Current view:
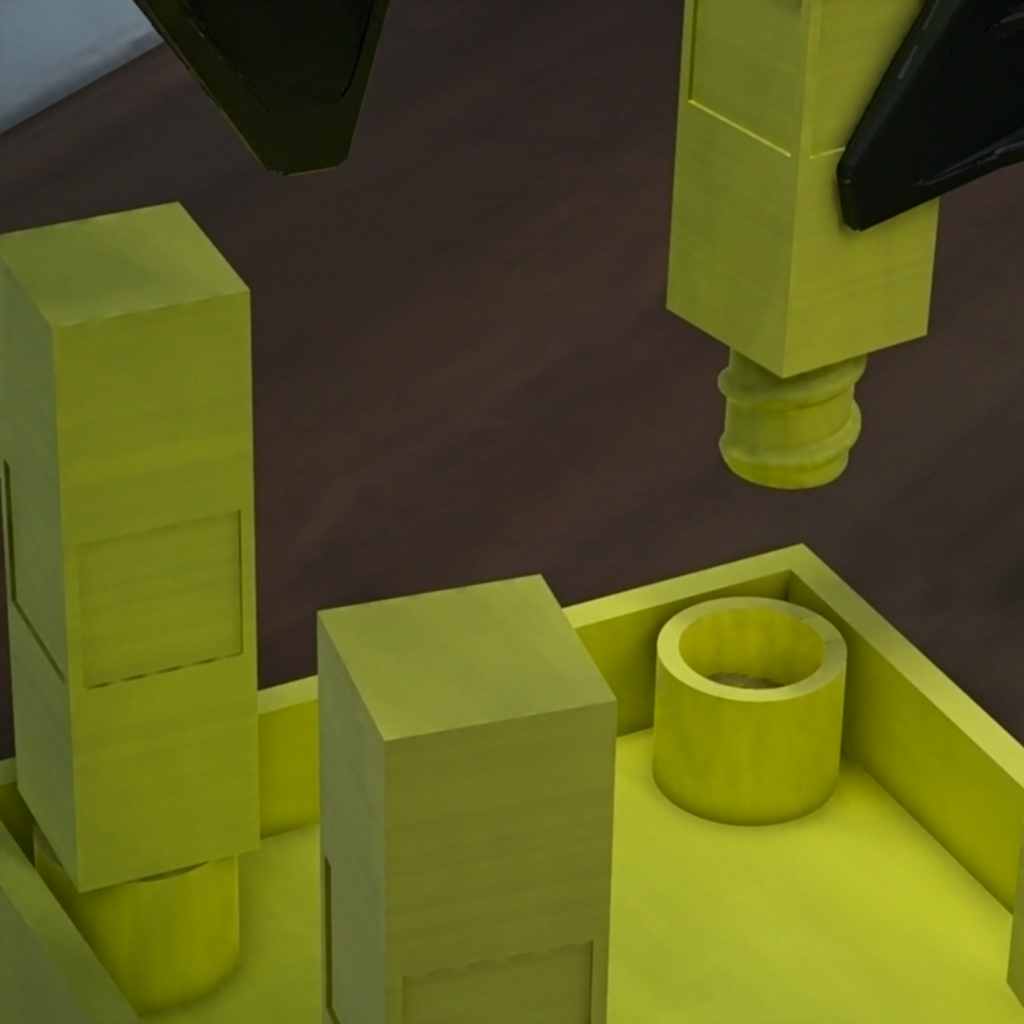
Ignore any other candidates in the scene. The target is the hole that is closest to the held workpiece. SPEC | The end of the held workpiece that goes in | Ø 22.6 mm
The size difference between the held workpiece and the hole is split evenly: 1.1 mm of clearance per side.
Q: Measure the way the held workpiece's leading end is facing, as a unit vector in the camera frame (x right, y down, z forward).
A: [-0.04, 0.88, 0.48]

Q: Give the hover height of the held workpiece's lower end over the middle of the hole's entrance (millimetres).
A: 37 mm

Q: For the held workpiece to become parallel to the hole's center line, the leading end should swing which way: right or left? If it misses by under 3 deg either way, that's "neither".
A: neither

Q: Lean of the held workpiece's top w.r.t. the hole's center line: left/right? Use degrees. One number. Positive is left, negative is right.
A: -0.9

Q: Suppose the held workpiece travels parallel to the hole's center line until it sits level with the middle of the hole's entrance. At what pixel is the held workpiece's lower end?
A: (772, 649)

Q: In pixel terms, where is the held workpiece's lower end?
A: (783, 460)

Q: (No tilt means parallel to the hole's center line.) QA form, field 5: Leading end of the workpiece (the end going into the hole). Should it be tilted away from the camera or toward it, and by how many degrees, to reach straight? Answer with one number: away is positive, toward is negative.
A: 3.3°

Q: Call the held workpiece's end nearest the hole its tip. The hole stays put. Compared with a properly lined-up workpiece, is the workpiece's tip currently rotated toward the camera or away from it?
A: The tip is rotated 3.3° toward the camera.

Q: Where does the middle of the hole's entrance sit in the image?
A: (752, 648)

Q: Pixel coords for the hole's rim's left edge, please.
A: (677, 643)

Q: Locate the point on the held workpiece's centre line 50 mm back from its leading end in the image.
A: (805, 180)
